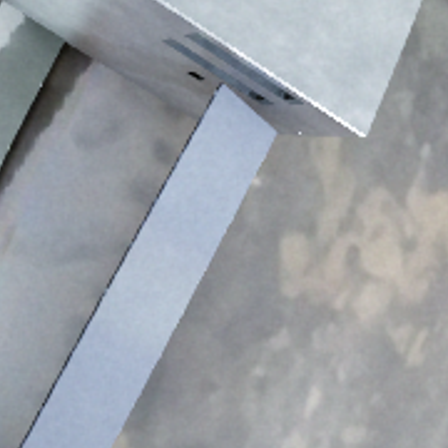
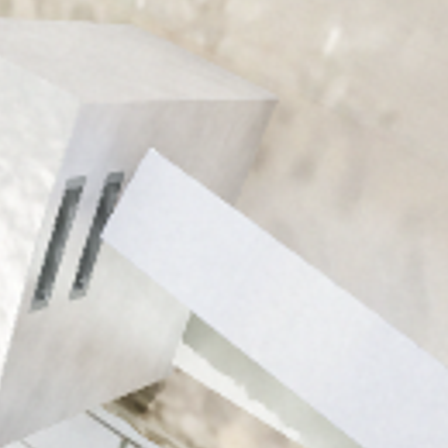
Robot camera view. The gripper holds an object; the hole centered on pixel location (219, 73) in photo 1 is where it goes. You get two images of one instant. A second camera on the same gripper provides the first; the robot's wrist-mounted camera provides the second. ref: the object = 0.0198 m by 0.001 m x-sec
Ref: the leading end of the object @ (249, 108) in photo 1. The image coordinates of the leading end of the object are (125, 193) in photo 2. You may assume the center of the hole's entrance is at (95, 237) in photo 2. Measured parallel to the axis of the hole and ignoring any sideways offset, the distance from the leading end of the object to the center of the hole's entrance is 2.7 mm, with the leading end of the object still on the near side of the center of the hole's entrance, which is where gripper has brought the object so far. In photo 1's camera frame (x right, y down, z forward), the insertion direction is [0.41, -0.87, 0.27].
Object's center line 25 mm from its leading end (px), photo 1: (196, 207)
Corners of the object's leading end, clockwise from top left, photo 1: (220, 82), (223, 83), (277, 132), (274, 132)
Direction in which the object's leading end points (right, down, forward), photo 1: [0.44, -0.82, 0.35]
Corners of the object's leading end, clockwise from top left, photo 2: (149, 149), (152, 150), (102, 236), (99, 236)
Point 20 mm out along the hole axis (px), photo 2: (171, 284)
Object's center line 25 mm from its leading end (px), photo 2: (216, 263)
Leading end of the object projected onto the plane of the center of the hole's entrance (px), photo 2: (115, 187)
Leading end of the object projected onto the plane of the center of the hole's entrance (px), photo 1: (254, 97)
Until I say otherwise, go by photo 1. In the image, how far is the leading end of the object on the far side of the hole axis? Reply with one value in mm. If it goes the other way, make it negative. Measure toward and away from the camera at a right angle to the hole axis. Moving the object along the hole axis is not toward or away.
6
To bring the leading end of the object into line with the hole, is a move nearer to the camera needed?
Yes
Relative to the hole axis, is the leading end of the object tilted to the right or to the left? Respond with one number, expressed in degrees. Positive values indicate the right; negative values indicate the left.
3
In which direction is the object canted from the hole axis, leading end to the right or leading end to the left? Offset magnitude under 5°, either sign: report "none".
none
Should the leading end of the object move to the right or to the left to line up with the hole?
Left
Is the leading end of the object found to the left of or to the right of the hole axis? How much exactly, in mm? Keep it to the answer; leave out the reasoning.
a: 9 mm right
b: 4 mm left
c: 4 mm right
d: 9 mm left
a
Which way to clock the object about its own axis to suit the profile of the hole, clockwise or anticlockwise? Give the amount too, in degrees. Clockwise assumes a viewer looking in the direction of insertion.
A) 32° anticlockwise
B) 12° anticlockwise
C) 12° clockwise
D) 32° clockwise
B
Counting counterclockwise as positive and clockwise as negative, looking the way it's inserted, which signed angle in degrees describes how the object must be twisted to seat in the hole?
12°
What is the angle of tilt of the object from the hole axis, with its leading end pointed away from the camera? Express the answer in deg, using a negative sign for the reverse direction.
5
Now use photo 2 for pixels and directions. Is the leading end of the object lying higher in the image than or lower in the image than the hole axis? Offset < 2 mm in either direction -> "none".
Higher
